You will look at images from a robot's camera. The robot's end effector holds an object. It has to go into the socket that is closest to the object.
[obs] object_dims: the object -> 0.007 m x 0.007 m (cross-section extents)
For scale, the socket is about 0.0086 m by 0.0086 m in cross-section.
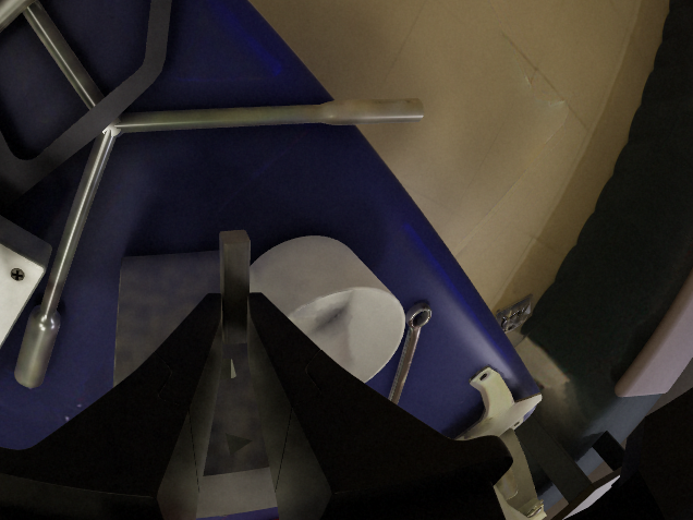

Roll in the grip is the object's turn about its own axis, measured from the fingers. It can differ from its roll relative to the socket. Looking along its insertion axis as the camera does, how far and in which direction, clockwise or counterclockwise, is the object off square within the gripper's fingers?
It's 9° counterclockwise off square in the fingers.
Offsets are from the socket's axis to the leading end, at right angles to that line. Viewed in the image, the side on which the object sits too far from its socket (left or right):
Right
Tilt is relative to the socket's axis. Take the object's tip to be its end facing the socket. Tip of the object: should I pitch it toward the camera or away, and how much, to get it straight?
Away, 4°
